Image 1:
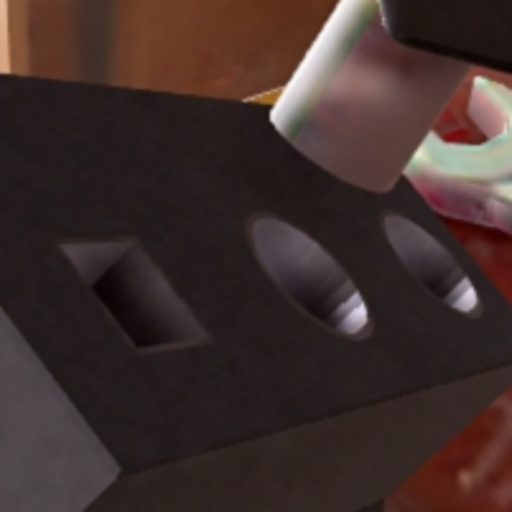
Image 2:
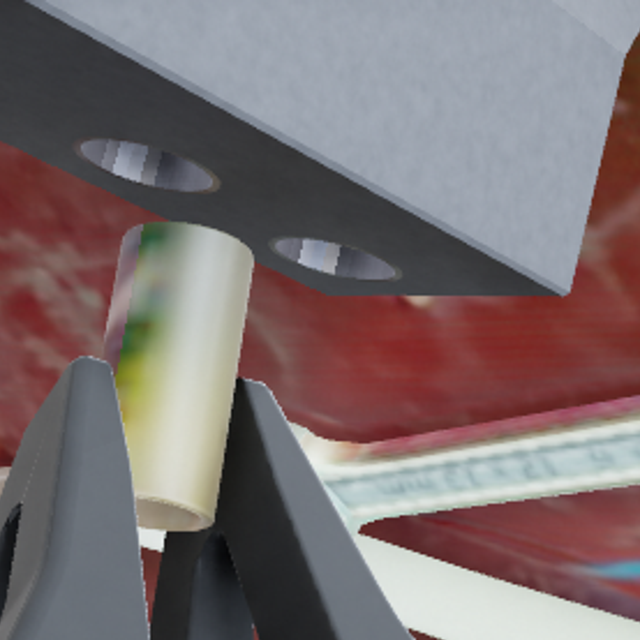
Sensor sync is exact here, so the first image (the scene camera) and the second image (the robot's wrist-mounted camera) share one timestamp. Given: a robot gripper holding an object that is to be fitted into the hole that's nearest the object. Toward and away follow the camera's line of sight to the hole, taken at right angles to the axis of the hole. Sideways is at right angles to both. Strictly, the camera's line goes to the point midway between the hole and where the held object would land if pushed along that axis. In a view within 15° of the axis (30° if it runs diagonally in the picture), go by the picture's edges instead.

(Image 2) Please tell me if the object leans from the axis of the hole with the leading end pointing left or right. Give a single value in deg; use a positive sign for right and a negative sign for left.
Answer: -5
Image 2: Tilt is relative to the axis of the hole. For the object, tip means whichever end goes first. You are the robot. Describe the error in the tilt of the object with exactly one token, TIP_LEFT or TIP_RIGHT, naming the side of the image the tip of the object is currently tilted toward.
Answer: TIP_LEFT
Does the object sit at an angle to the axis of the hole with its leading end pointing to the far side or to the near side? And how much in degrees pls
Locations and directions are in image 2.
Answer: Far side, 10°
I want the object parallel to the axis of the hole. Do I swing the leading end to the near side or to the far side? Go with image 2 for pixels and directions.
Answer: Near side
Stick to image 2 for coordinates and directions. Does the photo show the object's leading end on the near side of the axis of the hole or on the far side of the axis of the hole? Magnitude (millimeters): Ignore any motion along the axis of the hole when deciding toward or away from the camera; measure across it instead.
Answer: Near side, 5 mm
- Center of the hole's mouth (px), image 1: (311, 275)
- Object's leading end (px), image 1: (331, 150)
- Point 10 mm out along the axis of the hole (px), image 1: (384, 203)
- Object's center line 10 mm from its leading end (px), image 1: (388, 62)
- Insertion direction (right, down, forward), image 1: [-0.70, 0.64, 0.30]
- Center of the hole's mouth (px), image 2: (146, 166)
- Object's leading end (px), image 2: (188, 249)
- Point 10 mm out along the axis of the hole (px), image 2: (121, 258)
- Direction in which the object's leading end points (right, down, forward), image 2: [0.15, -0.94, 0.29]
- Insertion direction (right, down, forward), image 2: [0.25, -0.96, 0.12]
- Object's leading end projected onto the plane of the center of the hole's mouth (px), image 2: (209, 169)
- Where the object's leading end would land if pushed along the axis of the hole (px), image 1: (271, 211)
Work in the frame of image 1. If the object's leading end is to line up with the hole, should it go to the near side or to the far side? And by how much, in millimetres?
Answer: Near side, 4 mm
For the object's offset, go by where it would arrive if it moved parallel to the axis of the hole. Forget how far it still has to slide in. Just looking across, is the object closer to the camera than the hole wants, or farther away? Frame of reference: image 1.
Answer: farther away
